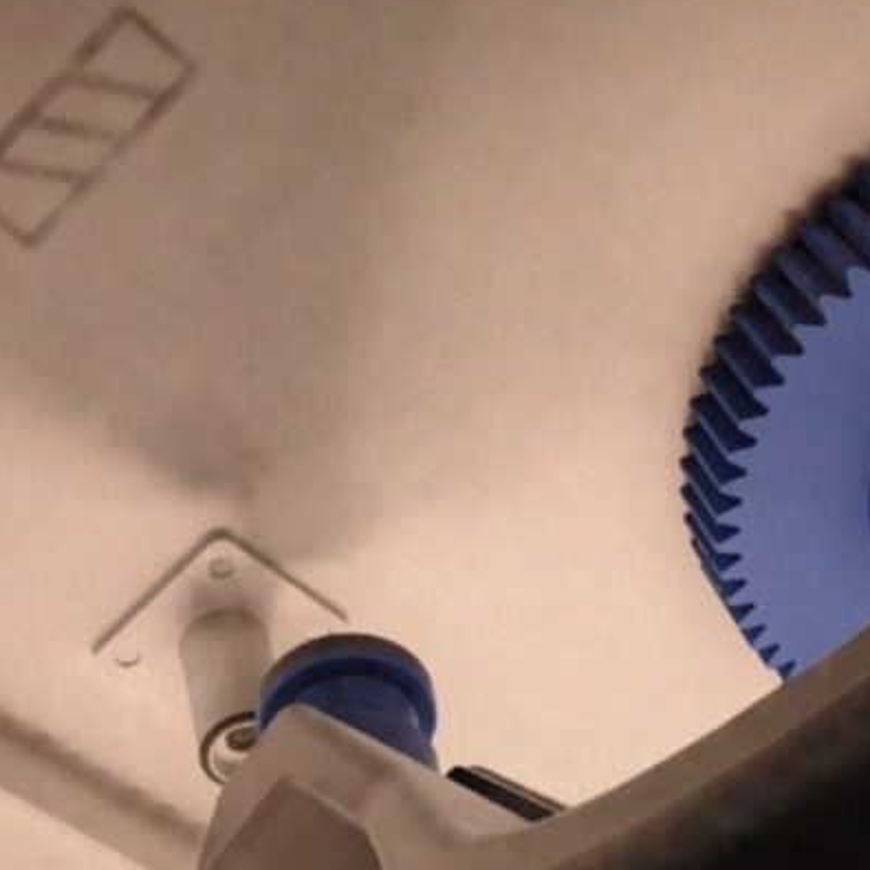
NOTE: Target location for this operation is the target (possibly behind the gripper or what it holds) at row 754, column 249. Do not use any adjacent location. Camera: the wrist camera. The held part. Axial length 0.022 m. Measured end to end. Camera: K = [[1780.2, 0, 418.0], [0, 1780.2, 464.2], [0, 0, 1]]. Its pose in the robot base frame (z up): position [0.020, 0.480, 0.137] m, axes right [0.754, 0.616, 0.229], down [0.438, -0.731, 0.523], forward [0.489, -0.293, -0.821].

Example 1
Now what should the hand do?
Swing the held part's back end 7° to the right, pivoting on its leading end. Shift the held part 8.8 mm to the left and 5.3 mm further from the camera. Then guide it straight on.
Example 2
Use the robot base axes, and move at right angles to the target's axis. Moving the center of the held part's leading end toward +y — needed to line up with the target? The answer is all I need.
No
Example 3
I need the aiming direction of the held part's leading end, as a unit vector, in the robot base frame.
[0.10, 0.07, -0.99]
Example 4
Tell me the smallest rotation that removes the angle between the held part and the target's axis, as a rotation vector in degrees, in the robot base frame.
[-4, 6, 0]
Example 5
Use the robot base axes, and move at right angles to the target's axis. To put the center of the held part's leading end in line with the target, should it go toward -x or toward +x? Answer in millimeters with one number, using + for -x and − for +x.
1.8
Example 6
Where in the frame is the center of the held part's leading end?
(344, 700)
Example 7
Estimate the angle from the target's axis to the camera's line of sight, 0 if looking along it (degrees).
42°
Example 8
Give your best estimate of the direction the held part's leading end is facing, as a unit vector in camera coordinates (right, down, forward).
[-0.11, -0.53, 0.84]
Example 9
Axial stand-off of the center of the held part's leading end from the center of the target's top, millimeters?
2.8 mm
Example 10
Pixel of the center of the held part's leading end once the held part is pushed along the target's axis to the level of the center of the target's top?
(338, 679)
